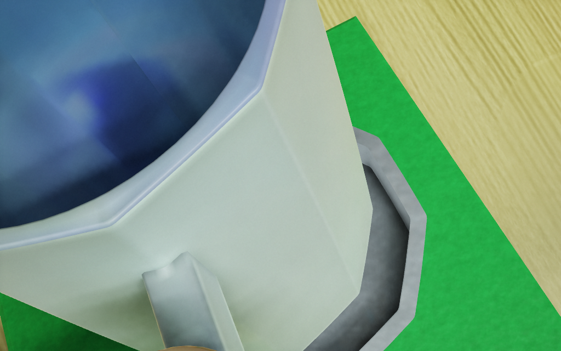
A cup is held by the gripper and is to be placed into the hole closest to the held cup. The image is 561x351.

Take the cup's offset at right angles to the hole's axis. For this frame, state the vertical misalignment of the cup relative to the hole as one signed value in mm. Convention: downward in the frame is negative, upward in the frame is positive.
+1.2 mm
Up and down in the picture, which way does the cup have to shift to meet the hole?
Down
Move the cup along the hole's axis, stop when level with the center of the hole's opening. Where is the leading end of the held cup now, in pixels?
(242, 241)
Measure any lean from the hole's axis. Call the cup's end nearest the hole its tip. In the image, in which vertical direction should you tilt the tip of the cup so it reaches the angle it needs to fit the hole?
Up
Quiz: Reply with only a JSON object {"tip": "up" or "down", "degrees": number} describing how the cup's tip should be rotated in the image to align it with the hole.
{"tip": "up", "degrees": 2}
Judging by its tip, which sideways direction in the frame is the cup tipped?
Right
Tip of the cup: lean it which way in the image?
Left
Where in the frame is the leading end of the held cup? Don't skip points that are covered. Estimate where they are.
(237, 235)
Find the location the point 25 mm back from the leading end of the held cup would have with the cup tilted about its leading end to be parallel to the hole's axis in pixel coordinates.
(214, 204)
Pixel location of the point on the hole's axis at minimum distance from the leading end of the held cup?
(261, 237)
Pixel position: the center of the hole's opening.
(265, 243)
